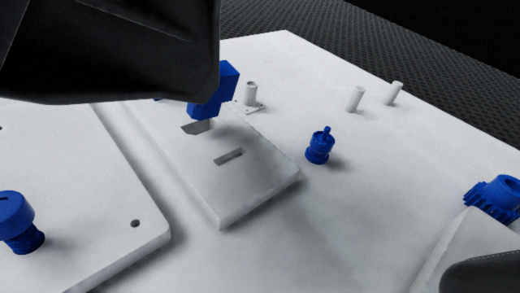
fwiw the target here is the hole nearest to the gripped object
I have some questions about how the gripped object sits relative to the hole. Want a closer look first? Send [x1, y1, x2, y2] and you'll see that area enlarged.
[140, 70, 240, 170]
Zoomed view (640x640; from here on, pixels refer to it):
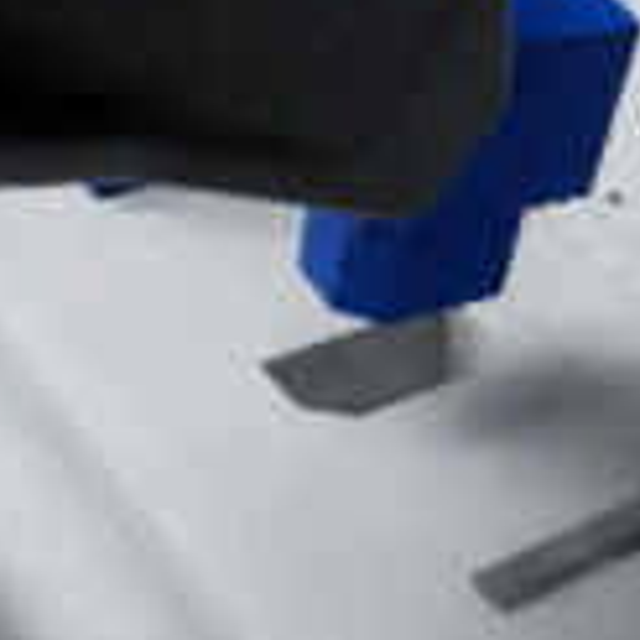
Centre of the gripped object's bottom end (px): (416, 277)
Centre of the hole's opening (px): (389, 359)
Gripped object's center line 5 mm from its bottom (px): (427, 230)
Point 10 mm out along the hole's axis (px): (389, 263)
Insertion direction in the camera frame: [-0.15, 0.73, 0.67]
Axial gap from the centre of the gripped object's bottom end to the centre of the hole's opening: 9.1 mm
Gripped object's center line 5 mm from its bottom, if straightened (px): (416, 226)

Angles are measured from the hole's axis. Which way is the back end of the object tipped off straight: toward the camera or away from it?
The back end is tipped toward the camera.

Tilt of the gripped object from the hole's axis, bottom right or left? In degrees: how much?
9.2° left

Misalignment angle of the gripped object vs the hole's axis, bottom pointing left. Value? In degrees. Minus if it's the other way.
9.2

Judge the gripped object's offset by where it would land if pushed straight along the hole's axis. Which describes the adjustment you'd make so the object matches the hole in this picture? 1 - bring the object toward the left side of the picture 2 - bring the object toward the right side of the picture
1

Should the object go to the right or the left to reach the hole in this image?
The left
